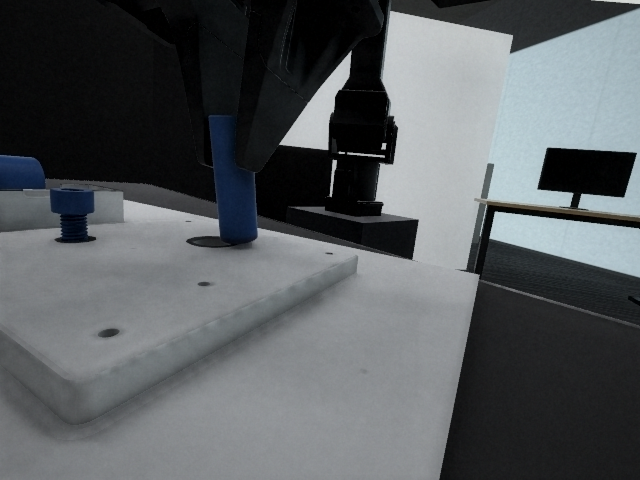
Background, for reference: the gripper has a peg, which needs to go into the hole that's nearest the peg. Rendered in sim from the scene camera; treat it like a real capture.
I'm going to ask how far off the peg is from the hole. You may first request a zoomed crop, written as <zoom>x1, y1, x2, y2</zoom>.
<zoom>170, 90, 370, 290</zoom>
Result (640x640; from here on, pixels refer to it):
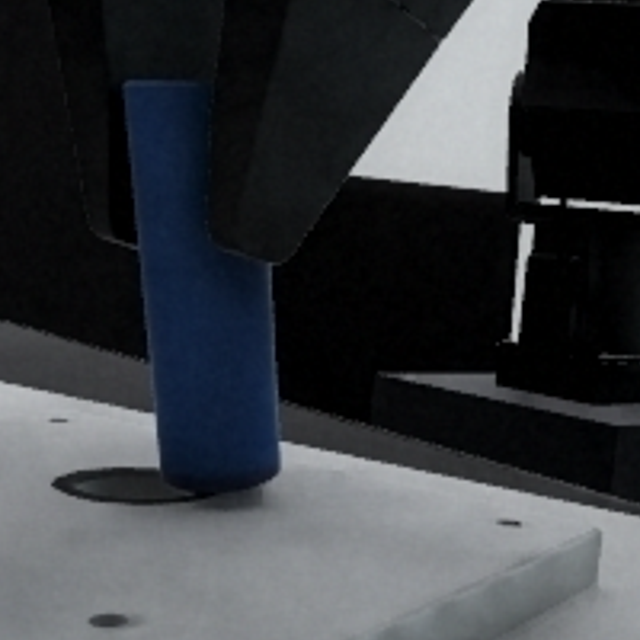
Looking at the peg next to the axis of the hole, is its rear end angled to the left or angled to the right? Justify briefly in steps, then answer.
Lower end at (222, 473)
50 mm back along its center line: (191, 83)
If it were straight, that would be at (241, 91)
The difference has a component of 50.8 px to the left
At about 8.41 px/mm, that's 50.8 / 8.41 = 6.0 mm
Its rear end leans asin(6.0 / 50) = 7° that way, so its lower end points to the right
So: Left
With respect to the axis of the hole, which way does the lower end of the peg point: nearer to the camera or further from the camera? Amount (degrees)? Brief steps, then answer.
If it were straight, the peg would be seen about 78° from end-on
It's seen about 71° from end-on
Its rear end leans 78 - 71 = 7° nearer to the camera, so its lower end points further from the camera
So: 7 degrees further
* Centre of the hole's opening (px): (139, 484)
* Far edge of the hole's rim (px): (142, 470)
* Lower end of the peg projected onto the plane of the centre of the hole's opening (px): (221, 489)
